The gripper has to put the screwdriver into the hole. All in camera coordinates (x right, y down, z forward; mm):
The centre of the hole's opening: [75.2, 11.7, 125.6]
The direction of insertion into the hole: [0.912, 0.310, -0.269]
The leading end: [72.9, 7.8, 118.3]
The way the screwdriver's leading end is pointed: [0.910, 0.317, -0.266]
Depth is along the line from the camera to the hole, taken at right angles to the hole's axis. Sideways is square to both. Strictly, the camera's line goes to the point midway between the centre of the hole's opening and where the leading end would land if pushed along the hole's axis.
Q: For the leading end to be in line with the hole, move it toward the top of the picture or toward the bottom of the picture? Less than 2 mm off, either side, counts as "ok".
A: Down
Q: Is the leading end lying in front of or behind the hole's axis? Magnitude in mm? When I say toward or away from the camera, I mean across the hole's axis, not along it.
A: In front, 7.6 mm
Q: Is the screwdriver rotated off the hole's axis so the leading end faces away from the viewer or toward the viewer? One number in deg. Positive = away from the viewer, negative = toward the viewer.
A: 0
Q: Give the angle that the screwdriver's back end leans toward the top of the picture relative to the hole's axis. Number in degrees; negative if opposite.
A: 0
